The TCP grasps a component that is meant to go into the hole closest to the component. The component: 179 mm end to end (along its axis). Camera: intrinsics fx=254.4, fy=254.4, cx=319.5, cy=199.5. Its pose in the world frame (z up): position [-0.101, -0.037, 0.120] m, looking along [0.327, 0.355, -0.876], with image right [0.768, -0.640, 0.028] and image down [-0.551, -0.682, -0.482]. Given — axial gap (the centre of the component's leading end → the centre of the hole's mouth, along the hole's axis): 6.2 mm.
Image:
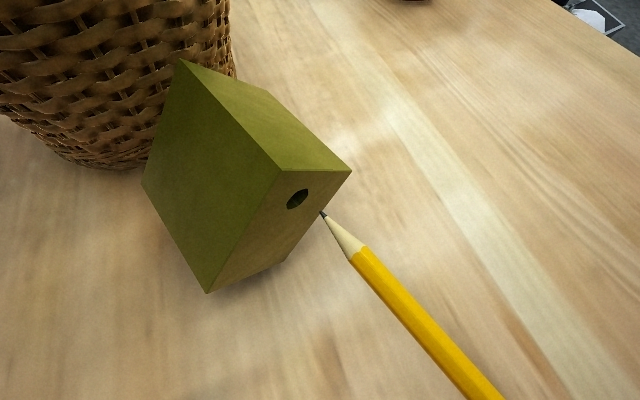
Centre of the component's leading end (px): (319, 210)
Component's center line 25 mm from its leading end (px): (372, 270)
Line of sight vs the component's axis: 74°
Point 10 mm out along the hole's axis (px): (317, 221)
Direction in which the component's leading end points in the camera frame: [-0.64, -0.71, 0.30]
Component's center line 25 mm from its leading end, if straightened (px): (373, 269)
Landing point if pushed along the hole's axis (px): (307, 197)
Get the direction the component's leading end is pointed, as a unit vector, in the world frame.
[0.00, 1.00, 0.06]
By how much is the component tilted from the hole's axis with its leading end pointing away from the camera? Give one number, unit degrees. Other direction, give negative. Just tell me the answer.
-4
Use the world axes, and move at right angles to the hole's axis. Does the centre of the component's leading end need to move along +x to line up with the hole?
No
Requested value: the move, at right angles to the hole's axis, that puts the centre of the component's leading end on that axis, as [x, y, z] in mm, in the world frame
[-4.1, 0.0, 3.8]
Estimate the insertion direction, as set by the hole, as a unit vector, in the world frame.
[0.00, 1.00, 0.00]
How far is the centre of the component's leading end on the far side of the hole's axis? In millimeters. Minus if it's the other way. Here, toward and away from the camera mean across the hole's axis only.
5
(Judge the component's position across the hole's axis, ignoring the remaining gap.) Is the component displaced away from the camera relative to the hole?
Yes
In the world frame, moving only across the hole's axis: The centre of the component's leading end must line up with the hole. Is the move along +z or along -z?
+z
